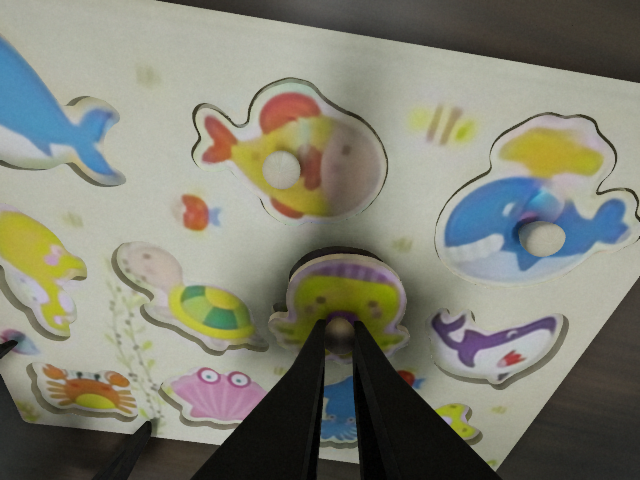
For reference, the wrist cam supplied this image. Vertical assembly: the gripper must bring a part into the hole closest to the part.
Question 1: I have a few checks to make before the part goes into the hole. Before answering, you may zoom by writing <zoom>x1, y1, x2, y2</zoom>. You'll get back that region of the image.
<zoom>220, 180, 490, 450</zoom>
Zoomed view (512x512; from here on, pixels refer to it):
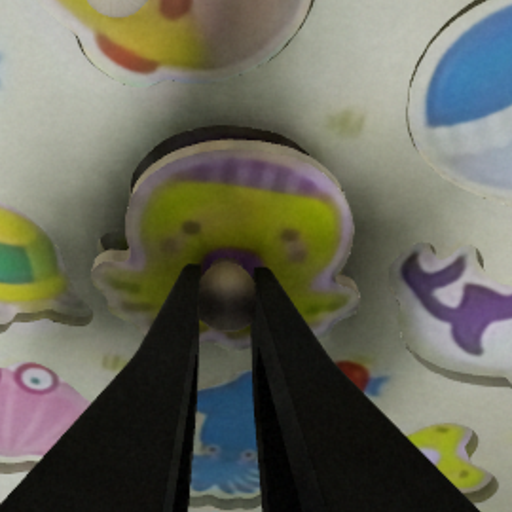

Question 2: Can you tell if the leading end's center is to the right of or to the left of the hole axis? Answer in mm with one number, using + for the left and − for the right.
-1.2

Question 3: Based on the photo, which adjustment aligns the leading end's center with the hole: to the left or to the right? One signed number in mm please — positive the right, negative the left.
-1.2

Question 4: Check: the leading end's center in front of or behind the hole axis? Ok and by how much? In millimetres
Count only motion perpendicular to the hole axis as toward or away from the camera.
4.9 mm in front

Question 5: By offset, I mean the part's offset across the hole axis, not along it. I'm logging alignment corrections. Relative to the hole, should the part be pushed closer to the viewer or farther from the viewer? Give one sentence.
It should be pushed farther from the viewer.

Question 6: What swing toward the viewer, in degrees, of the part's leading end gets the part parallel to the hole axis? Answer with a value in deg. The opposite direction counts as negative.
-4

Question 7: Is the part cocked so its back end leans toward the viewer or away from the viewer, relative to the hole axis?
Away
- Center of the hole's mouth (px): (223, 239)
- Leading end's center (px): (230, 257)
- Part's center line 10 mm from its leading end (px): (231, 293)
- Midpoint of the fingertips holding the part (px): (226, 287)
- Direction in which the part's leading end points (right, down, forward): [0.04, -0.47, 0.88]
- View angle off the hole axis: 38°
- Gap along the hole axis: 12.5 mm
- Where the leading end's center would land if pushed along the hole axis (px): (227, 223)
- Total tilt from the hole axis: 4°
